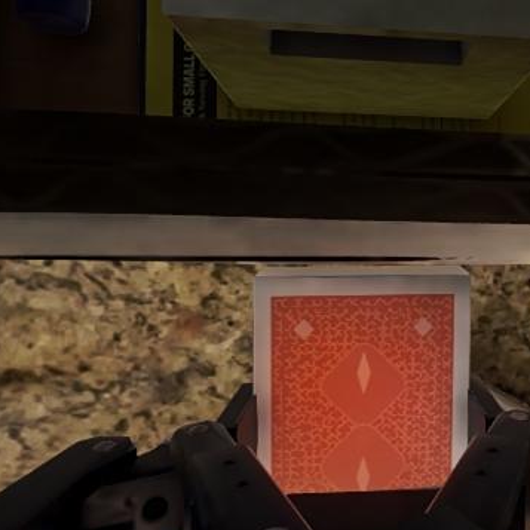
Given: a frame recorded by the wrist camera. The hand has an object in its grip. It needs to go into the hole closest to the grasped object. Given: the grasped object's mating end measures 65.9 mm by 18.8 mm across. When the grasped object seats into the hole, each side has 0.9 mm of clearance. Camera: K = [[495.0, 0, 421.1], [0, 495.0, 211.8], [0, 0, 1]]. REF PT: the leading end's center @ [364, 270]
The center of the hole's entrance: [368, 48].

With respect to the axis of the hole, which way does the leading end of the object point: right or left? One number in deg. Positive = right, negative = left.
-1
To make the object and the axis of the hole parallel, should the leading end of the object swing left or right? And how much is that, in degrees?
Right, 1°
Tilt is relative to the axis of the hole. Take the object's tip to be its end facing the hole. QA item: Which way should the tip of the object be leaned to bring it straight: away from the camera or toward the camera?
The tip should be leaned 8° away from the camera.
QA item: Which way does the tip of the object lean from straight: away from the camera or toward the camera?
The tip leans 8° toward the camera.
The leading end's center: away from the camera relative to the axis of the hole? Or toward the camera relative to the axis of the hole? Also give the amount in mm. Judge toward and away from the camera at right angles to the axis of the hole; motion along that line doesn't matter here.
Toward, 2 mm
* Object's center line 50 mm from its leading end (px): [364, 423]
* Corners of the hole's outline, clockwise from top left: [259, 28], [474, 41], [461, 65], [270, 54]
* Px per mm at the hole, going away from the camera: 1.2
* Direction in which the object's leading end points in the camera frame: [0.01, -1.00, -0.06]
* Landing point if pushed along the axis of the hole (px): [368, 46]
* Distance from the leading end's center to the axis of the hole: 2 mm
